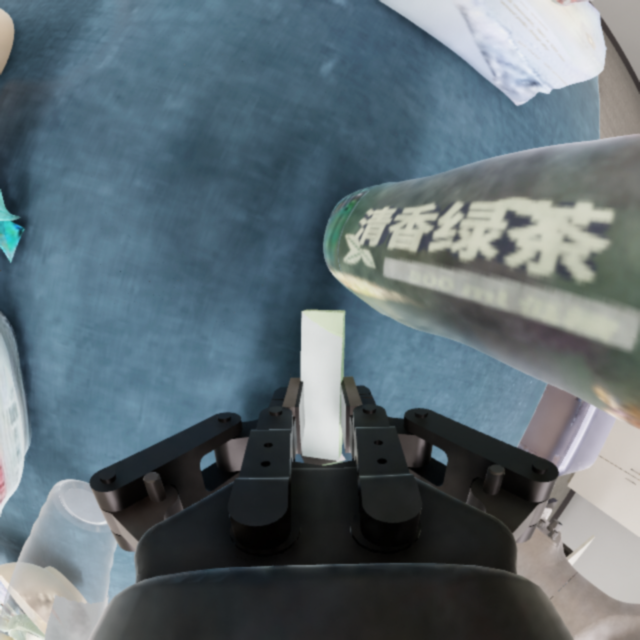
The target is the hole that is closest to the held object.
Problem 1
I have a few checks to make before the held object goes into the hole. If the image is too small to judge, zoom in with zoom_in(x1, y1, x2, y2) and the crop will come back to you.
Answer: zoom_in(200, 250, 420, 470)
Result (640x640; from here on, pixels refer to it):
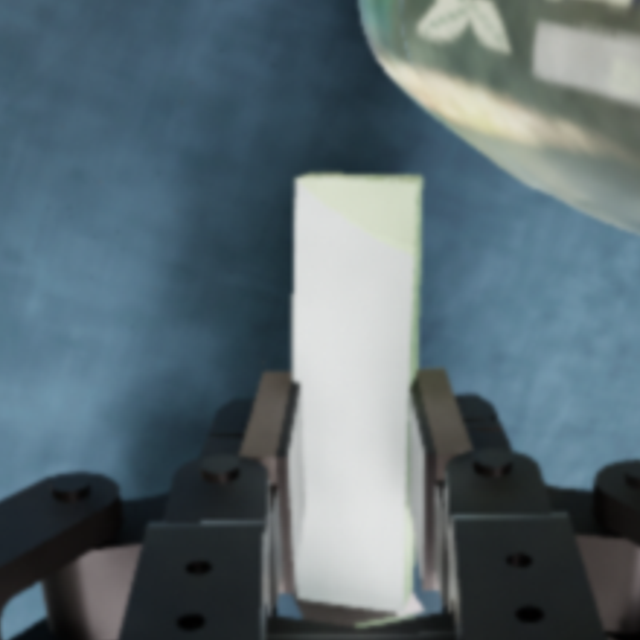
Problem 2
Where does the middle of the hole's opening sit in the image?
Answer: [356, 601]
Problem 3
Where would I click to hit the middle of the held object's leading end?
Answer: [355, 595]
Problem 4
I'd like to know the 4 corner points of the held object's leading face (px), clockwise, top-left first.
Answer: [312, 575], [414, 589], [403, 615], [296, 600]
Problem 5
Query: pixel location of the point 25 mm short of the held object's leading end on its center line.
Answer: [357, 470]
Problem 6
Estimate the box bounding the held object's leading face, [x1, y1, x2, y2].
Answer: [296, 575, 414, 615]
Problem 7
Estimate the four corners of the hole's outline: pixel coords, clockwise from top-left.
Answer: [290, 591], [401, 573], [424, 610], [307, 632]
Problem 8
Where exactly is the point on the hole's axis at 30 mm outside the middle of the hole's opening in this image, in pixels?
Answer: [360, 463]
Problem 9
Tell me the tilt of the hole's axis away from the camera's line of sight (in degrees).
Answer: 51°
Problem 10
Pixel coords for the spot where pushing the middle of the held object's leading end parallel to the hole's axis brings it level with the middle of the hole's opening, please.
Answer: [355, 609]
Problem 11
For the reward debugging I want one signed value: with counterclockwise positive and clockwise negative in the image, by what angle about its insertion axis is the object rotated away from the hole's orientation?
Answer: -32°
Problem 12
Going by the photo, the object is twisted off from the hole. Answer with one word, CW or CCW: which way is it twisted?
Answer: CW
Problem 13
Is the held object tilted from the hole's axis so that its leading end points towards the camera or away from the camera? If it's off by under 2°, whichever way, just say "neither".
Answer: towards
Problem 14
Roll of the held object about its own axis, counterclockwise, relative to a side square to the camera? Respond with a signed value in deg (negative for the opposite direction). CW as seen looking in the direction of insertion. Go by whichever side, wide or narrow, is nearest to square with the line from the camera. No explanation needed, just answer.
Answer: -14
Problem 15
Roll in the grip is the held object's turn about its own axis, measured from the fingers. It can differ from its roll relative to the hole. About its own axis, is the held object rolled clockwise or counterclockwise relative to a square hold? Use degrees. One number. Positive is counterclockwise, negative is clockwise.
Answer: -15
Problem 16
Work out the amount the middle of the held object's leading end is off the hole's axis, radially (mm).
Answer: 2 mm
